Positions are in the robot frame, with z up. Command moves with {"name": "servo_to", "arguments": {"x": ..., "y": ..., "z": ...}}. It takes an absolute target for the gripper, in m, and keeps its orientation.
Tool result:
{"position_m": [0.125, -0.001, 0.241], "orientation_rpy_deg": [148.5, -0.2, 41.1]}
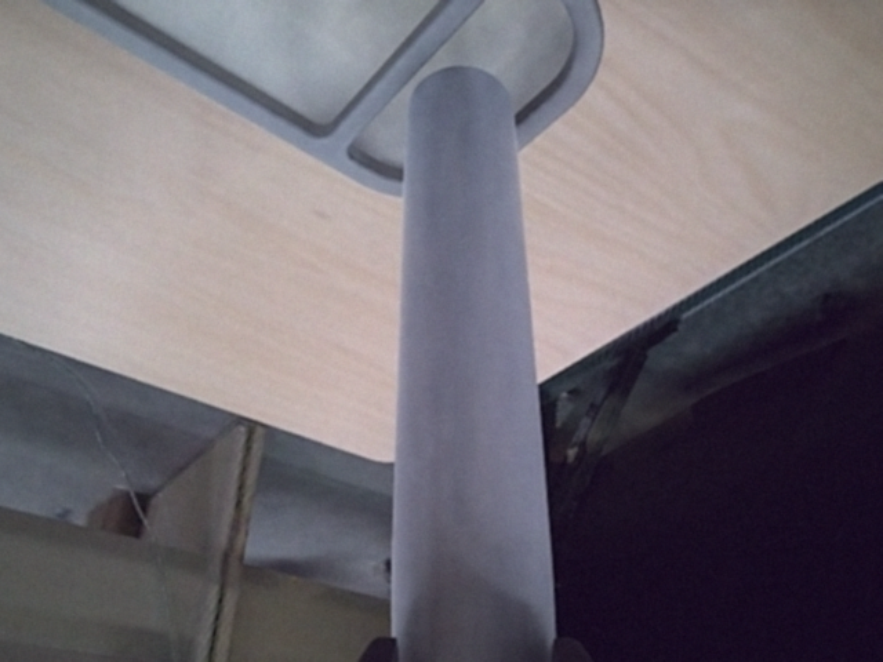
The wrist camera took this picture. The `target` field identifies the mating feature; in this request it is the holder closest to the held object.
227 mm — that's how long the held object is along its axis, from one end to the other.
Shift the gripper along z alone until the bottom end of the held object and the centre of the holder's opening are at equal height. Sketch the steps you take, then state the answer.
Now at [0.125, -0.001, 0.241]
Move by [0.000, 0.000, -0.004]
x: 0.125 + 0.000 = 0.125
y: -0.001 + 0.000 = -0.001
z: 0.241 - 0.004 = 0.237
Answer: {"name": "servo_to", "arguments": {"x": 0.125, "y": -0.001, "z": 0.237}}
